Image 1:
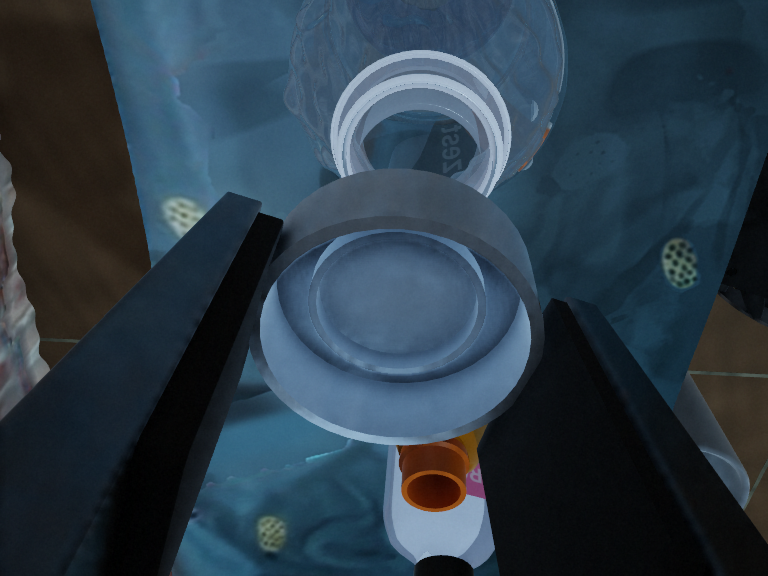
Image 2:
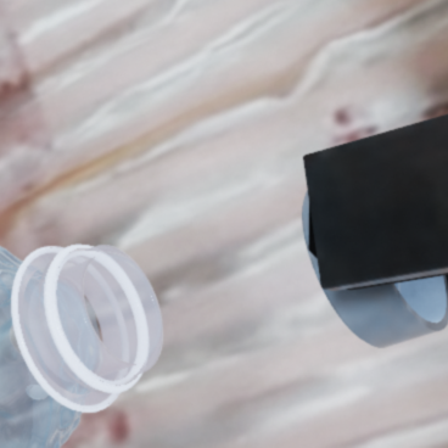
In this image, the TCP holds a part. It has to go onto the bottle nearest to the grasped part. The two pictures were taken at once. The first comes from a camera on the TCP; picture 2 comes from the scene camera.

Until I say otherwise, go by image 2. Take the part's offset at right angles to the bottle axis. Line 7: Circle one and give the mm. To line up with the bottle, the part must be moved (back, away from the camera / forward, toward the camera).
Forward, toward the camera, 2.0 mm
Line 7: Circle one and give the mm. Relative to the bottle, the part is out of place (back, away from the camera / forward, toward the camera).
Back, away from the camera, 2.0 mm
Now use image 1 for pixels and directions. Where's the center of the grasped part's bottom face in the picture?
(398, 285)
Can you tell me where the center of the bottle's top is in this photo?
(418, 171)
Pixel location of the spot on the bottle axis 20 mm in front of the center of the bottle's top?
(415, 219)
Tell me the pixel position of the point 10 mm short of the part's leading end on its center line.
(394, 334)
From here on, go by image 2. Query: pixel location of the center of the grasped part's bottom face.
(347, 263)
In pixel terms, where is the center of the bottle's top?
(122, 307)
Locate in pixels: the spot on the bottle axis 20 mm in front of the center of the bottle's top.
(193, 279)
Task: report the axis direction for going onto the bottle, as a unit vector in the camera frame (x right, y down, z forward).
[-0.74, 0.39, 0.55]
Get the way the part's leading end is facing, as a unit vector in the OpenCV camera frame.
[-0.73, 0.40, 0.55]
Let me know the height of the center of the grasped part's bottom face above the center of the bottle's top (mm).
52.3 mm
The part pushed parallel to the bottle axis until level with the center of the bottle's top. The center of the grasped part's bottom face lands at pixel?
(139, 339)
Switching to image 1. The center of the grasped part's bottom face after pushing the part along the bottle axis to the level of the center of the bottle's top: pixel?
(411, 132)
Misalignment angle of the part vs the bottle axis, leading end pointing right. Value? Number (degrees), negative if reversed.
-1
